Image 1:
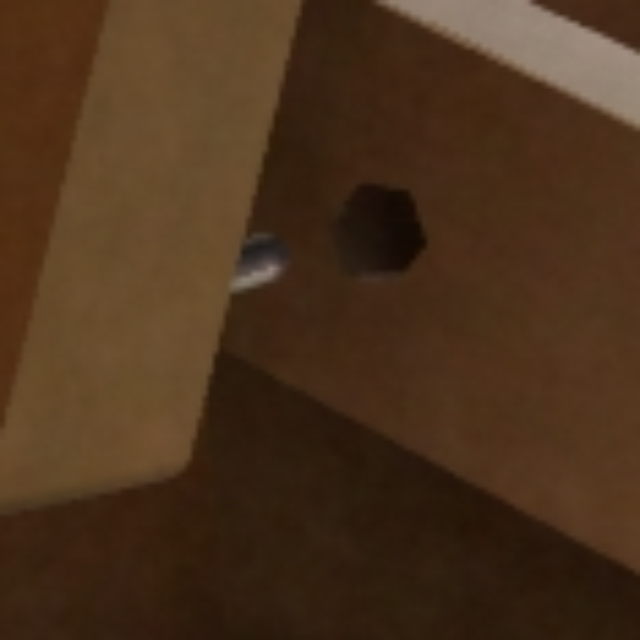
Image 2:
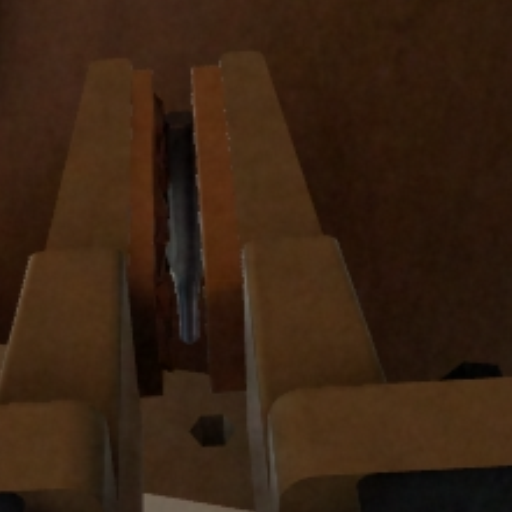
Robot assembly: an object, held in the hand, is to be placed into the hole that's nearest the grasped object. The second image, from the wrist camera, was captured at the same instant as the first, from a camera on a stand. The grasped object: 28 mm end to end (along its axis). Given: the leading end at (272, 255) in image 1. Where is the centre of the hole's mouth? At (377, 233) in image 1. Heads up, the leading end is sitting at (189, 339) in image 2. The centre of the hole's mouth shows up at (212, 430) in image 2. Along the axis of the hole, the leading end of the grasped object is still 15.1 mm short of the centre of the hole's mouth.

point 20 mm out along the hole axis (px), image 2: (205, 310)
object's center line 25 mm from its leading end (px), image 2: (180, 143)
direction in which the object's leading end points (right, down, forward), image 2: [0.04, 0.87, 0.50]
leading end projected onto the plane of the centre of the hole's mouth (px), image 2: (196, 428)
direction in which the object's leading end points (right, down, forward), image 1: [0.30, -0.05, 0.95]
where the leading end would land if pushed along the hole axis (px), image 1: (410, 249)
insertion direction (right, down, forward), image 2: [0.06, 0.79, 0.62]
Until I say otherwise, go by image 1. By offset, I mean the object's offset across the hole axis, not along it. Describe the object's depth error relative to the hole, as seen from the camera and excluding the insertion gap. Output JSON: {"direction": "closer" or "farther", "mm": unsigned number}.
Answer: {"direction": "closer", "mm": 1.9}
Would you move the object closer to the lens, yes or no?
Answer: No
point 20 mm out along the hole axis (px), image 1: (182, 239)
